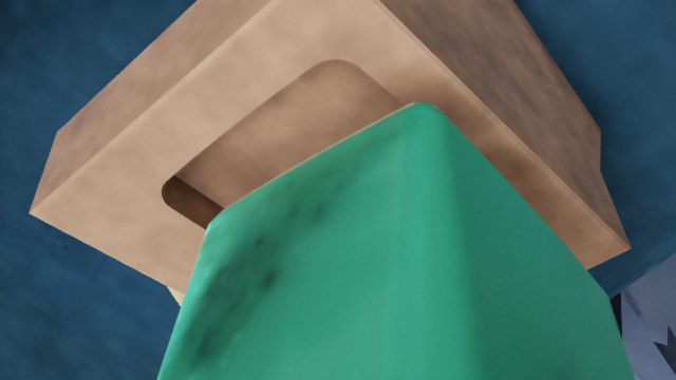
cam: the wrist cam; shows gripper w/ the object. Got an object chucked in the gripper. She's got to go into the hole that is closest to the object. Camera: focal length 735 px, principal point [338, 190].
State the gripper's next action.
Tilt the object's back end 5° right, pivoting on its leading end. Roll it 3° counterclockwise, as seen from its back end. Move the object 13.6 mm left and 6.8 mm farther from the camera. Then push it straight in.

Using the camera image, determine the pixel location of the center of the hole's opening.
[350, 210]

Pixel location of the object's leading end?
[413, 249]

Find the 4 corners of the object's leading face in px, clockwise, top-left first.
[208, 210], [425, 85], [605, 285], [404, 357]

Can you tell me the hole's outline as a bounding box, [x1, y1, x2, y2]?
[145, 44, 541, 323]

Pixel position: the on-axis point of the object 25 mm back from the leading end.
[414, 347]

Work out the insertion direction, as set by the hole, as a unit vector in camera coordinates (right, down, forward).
[-0.03, -0.72, 0.69]

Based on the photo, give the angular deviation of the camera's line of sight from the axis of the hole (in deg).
48°

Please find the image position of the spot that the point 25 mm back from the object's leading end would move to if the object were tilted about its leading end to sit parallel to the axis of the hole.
[426, 347]

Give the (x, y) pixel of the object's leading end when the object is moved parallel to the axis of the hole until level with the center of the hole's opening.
[404, 186]
